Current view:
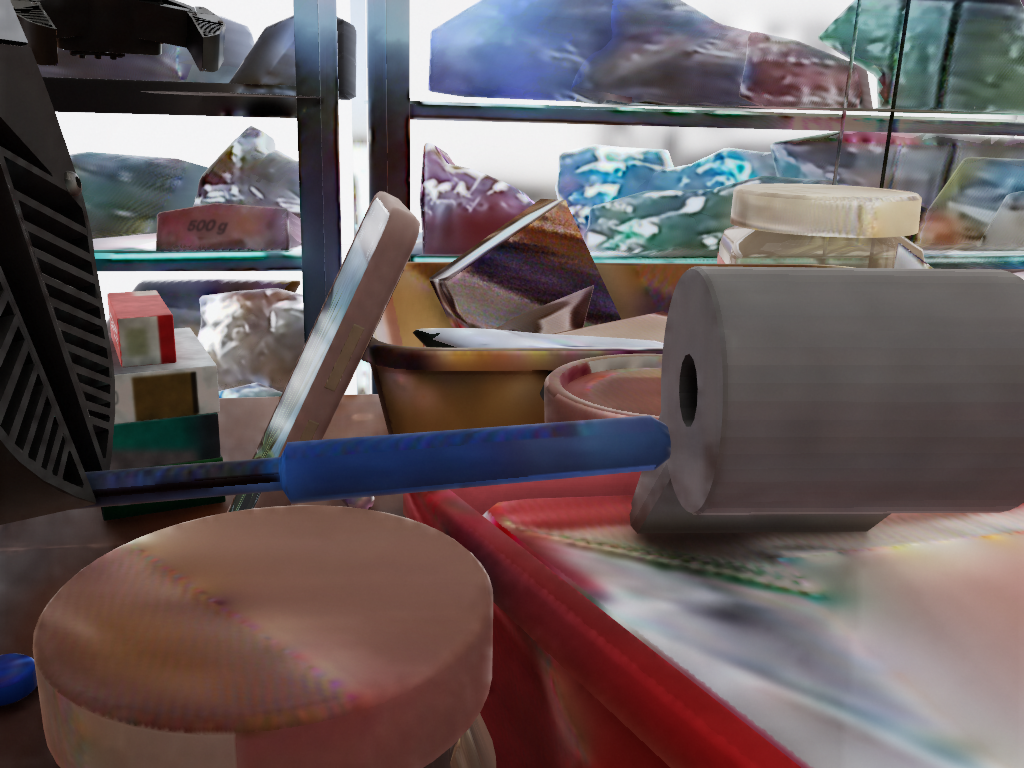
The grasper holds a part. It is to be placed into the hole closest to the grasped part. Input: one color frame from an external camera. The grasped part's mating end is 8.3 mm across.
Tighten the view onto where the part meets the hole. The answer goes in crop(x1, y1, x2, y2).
crop(440, 290, 760, 610)
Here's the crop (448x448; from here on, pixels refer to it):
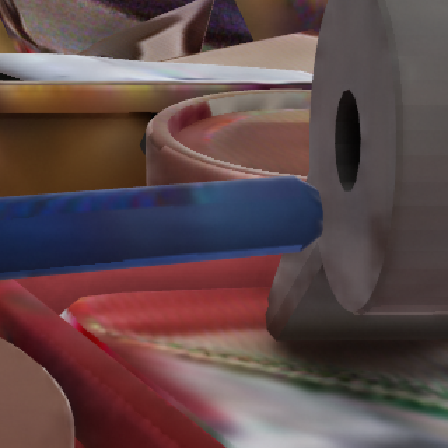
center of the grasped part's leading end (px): (317, 211)
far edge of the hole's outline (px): (334, 142)
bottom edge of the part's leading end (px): (320, 245)
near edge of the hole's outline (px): (360, 139)
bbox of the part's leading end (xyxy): [309, 178, 325, 245]
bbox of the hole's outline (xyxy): [334, 89, 360, 191]
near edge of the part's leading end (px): (325, 212)
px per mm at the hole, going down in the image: 9.4
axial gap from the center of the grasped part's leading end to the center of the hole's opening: 4 mm
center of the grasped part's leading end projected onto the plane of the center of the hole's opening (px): (360, 211)
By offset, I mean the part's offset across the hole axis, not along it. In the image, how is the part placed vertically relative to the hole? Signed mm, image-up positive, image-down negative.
-7 mm
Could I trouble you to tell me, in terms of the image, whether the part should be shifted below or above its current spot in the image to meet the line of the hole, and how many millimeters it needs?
Above, 7 mm
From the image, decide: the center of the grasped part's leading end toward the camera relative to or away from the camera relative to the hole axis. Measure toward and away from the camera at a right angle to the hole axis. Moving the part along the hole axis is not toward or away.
toward
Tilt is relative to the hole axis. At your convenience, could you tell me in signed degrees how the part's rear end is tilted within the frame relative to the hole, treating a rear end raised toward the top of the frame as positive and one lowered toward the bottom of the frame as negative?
-5°
